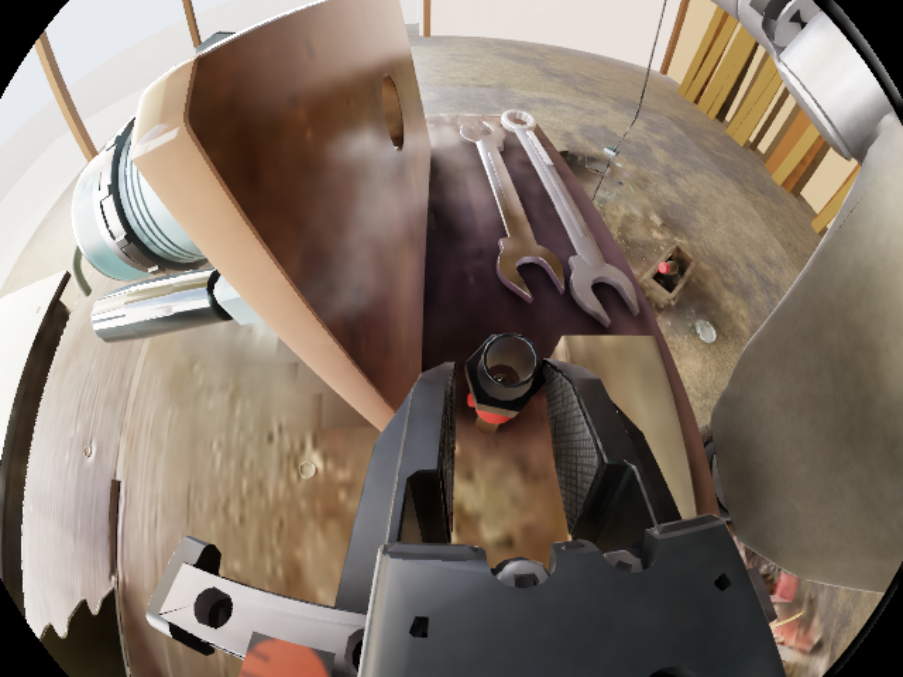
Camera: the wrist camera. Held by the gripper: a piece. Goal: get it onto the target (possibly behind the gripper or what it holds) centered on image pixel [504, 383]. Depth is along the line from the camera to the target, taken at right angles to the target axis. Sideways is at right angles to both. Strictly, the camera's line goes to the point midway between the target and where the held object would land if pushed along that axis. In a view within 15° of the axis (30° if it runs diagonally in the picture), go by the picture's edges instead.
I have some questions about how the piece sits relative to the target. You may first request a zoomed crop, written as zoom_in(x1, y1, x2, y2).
zoom_in(430, 310, 580, 460)
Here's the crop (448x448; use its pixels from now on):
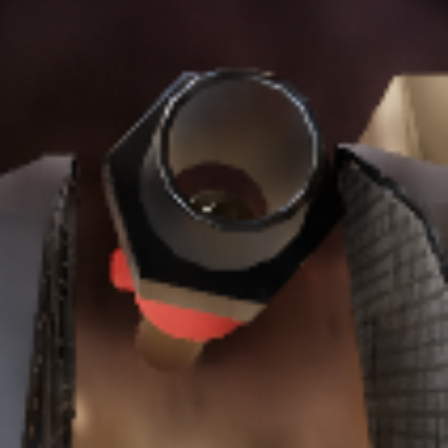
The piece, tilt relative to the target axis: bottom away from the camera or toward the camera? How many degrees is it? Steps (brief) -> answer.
Bottom at [212, 217]
30 mm back along its center line: [241, 147]
If it were straight, that would be at [266, 81]
The difference has a component of 66.2 px toward the camera
At about 9.85 px/mm, that's 66.2 / 9.85 = 6.7 mm
Its rear end leans asin(6.7 / 30) = 13° that way, so its bottom points away from the camera
Answer: Away, 13°
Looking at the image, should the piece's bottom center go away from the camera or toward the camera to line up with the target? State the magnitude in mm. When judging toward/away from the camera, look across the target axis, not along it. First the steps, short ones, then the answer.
Bottom at [212, 217], target at [221, 218]
Gap along the axis ≈ 10.3 mm
Pushed straight on, it lands at [199, 251]
Its miss has a component of 38.8 px toward the camera
Scale that way ≈ 7.43 px/mm
Offset = 38.8 / 7.43 = 5.2 mm
Answer: Away, 5.2 mm
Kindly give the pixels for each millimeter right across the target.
8.1
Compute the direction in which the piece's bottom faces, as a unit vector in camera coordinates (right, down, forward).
[0.05, 0.32, 0.95]
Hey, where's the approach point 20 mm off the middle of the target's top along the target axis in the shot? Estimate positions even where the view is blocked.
[252, 143]
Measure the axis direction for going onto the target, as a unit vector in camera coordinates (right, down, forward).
[-0.03, 0.51, 0.86]
